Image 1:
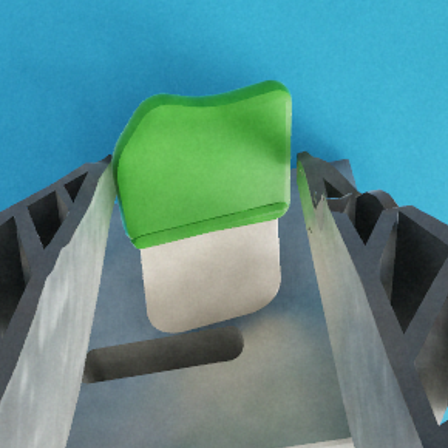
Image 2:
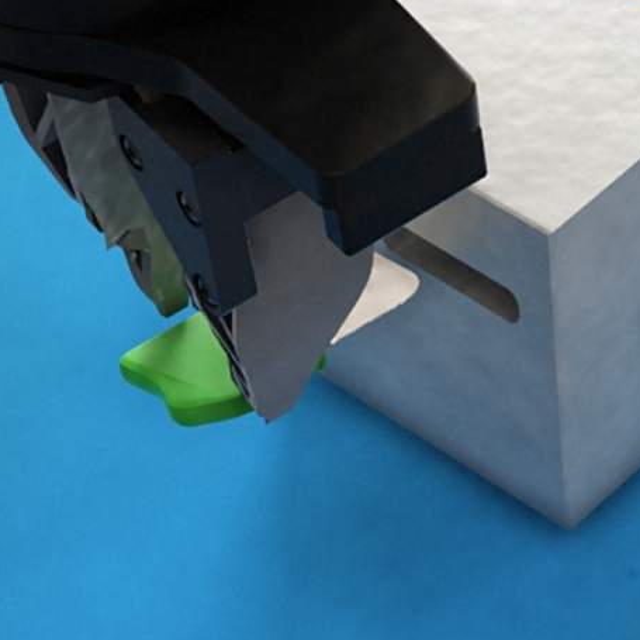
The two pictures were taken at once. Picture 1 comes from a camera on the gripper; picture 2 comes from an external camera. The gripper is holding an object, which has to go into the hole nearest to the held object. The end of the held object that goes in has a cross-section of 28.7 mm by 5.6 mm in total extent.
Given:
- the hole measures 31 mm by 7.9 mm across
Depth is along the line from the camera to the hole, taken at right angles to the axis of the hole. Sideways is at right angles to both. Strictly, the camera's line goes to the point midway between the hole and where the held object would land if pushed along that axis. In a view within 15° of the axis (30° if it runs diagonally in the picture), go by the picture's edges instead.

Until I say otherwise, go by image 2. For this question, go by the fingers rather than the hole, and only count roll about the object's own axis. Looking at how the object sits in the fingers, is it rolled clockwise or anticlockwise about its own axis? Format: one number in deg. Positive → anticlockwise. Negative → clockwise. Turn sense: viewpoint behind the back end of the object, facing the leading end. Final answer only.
16

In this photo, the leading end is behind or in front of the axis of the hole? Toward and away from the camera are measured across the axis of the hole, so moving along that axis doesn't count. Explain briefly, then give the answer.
Image 2: leading end at [391, 261], hole at [448, 269]
Image 1: leading end at [217, 321], hole at [160, 354]
Let g be the gap along the axis, d the offset away from image 2's camera, and s the offset downward in image 2
s ≈ -7.2 mm
In image 2 it looks 6.5 mm out along the axis: 0.87 g + 0.49 d = 6.5
In image 1 it looks 11.6 mm across the axis (right is positive): 0.82 d - 0.57 s = 11.6
Solving: g = 2.3 mm, d = 9.1 mm
Final answer: behind

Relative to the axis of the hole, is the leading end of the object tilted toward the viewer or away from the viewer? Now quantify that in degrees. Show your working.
If it were straight, the object would be seen about 61° from end-on
It's seen about 67° from end-on
Its back end leans 67 - 61 = 6° away from the viewer, so its leading end points toward the viewer
Final answer: 6° toward

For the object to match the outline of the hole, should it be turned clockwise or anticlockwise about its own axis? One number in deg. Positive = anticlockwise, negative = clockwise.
-17

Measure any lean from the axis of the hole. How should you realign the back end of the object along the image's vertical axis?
Tilt it down

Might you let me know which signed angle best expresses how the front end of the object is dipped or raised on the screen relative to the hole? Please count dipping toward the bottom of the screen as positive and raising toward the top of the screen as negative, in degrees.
+8°
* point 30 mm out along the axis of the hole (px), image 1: [112, 228]
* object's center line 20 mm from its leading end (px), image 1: [210, 236]
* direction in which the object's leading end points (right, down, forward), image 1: [0.07, 0.88, 0.47]
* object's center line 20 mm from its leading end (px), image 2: [294, 318]
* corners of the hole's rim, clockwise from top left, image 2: [378, 211], [518, 294], [520, 328], [381, 245]
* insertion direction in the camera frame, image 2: [0.67, -0.56, 0.48]
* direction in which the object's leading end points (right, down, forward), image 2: [0.79, -0.48, 0.39]
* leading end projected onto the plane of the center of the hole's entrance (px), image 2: [400, 253]
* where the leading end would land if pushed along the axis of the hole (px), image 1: [220, 330]

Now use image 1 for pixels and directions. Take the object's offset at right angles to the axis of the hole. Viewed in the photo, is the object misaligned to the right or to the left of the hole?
Right

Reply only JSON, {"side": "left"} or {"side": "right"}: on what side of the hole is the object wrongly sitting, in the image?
{"side": "right"}
